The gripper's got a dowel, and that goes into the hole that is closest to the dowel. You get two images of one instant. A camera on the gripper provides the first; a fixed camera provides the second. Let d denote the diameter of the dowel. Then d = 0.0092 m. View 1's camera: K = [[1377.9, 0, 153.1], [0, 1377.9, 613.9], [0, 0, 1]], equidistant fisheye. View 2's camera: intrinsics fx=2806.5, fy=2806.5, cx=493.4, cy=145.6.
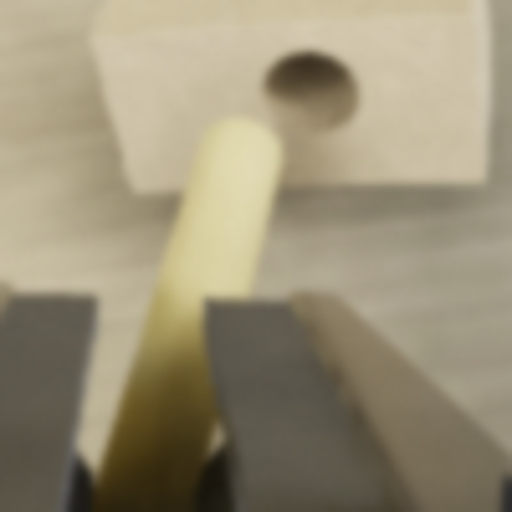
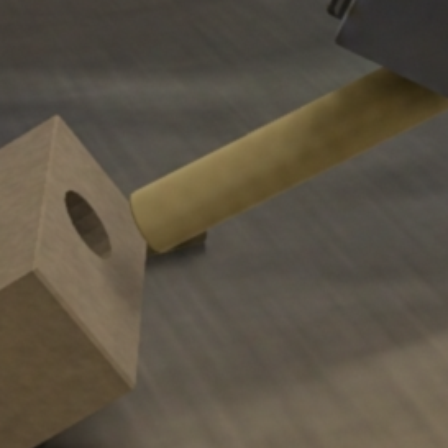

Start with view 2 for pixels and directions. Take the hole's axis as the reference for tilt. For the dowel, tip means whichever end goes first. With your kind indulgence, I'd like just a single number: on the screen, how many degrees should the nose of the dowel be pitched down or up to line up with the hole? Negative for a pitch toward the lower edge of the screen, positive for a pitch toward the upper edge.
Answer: -4°
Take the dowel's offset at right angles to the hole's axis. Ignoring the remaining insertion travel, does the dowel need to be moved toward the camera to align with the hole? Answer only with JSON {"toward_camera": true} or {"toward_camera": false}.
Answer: {"toward_camera": false}
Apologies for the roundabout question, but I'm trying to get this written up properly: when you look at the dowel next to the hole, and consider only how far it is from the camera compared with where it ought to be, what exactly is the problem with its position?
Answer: It's too close to the camera
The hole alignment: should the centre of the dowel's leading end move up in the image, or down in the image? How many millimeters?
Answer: 4 mm up
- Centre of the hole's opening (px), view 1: (311, 92)
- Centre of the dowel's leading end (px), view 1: (242, 148)
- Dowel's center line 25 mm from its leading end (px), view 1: (200, 301)
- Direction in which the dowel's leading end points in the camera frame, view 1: [0.21, -0.83, 0.52]
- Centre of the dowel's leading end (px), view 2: (145, 223)
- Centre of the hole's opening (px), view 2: (88, 224)
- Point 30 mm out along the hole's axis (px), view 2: (264, 120)
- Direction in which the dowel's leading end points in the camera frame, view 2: [-0.88, 0.43, 0.19]
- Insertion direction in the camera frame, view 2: [-0.85, 0.49, 0.20]
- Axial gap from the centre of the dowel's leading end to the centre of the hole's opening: 9 mm
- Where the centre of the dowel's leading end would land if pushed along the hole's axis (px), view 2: (90, 255)
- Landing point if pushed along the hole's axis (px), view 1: (254, 105)
